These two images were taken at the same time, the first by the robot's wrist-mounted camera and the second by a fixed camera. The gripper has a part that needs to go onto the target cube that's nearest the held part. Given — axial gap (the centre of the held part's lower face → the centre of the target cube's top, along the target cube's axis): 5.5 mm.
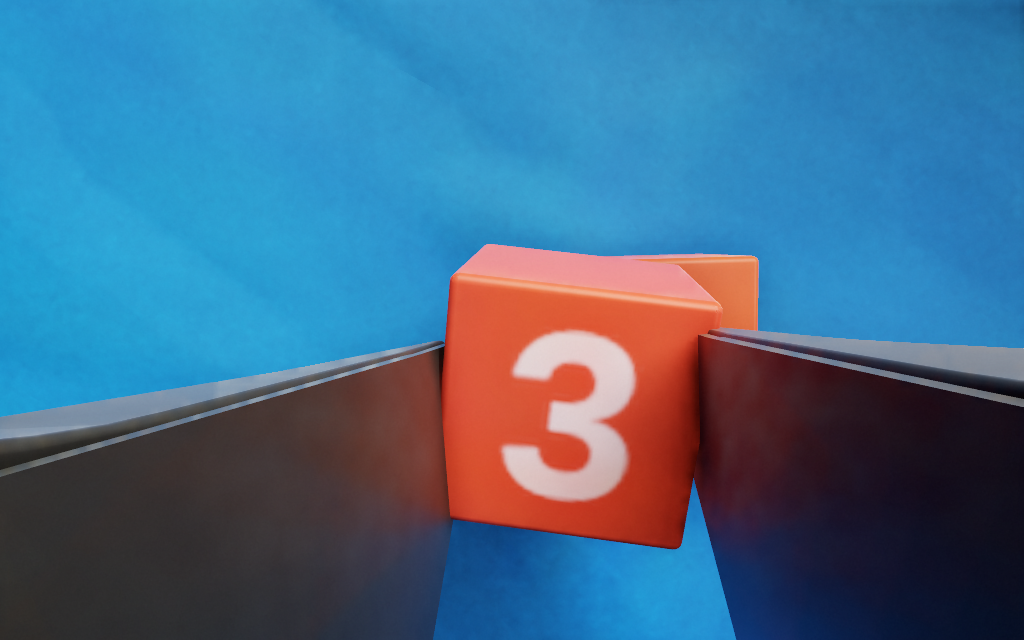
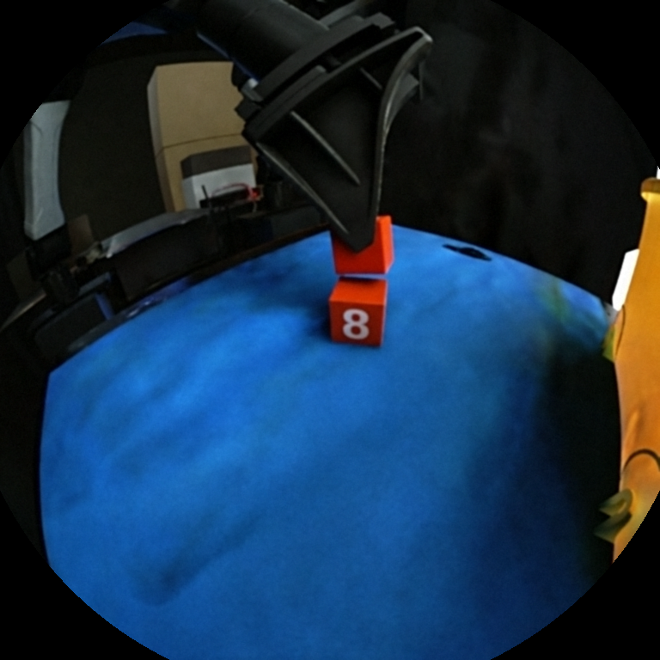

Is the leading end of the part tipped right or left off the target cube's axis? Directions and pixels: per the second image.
right
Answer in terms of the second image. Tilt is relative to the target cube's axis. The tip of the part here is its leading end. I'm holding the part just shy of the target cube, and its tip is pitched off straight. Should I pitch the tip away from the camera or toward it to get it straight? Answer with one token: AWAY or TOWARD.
AWAY
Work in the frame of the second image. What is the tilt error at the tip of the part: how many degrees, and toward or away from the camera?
8° toward the camera
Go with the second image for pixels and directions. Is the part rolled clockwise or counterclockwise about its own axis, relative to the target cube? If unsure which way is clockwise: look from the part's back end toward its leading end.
clockwise
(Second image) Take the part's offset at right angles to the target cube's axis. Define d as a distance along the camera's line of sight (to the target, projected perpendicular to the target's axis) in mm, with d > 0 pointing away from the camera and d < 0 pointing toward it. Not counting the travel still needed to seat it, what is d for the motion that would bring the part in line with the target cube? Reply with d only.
-17
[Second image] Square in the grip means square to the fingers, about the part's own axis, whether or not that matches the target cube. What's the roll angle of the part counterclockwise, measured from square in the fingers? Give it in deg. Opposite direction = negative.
-10
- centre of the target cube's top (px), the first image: [670, 349]
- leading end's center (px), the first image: [570, 348]
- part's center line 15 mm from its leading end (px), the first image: [569, 378]
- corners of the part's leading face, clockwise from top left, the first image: [483, 242], [682, 264], [652, 449], [467, 425]
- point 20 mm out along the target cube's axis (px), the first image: [709, 372]
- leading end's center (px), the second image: [366, 267]
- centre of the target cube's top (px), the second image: [359, 288]
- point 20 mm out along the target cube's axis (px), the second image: [359, 255]
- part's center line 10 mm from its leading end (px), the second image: [364, 251]
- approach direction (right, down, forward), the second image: [0.06, 0.79, 0.61]
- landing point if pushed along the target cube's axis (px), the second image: [366, 275]
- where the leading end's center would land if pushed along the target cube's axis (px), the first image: [566, 343]
